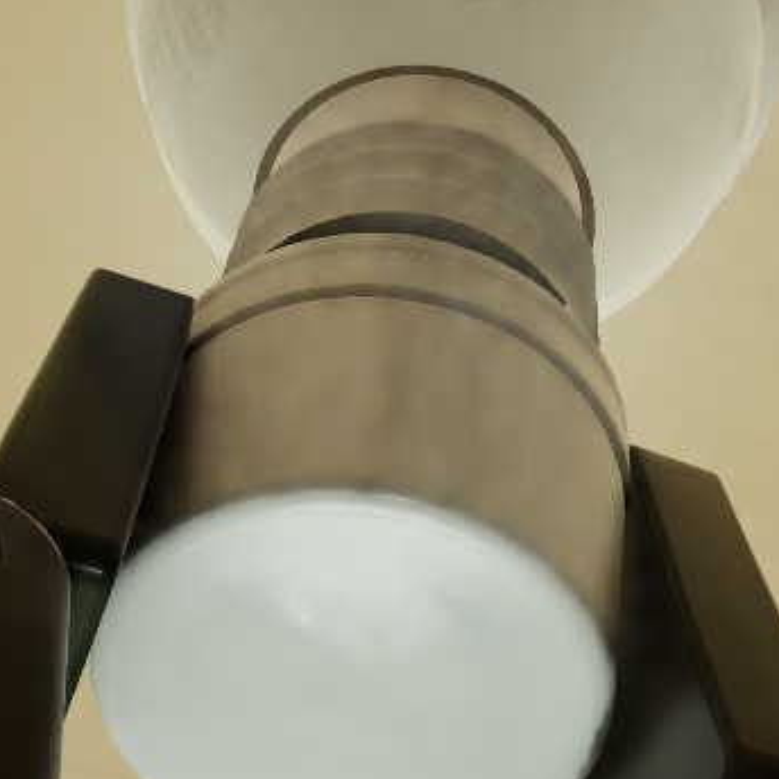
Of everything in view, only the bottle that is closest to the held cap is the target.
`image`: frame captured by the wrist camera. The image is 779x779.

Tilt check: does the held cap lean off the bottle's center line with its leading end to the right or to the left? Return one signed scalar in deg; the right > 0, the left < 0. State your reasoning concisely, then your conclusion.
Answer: Leading end at [384, 439]
20 mm back along its center line: [354, 656]
If it were straight, that would be at [350, 653]
The difference has a component of 4.7 px to the right
At about 17.6 px/mm, that's 4.7 / 17.6 = 0.3 mm
Its rear end leans asin(0.3 / 20) = 1° that way, so its leading end points to the left
=> -1
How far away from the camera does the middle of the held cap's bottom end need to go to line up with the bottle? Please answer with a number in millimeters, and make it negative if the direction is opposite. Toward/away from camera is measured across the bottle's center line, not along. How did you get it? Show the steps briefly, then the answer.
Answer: Leading end at [384, 439], bottle at [399, 375]
Gap along the axis ≈ 0.5 mm
Pushed straight on, it lands at [385, 434]
Its miss has a component of 60.8 px further from the camera
Scale that way ≈ 12.13 px/mm
Offset = 60.8 / 12.13 = 5.0 mm
=> -5.0
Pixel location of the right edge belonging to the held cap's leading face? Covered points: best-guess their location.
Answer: [623, 475]
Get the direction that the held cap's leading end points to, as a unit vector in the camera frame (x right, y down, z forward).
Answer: [0.06, -0.45, 0.89]
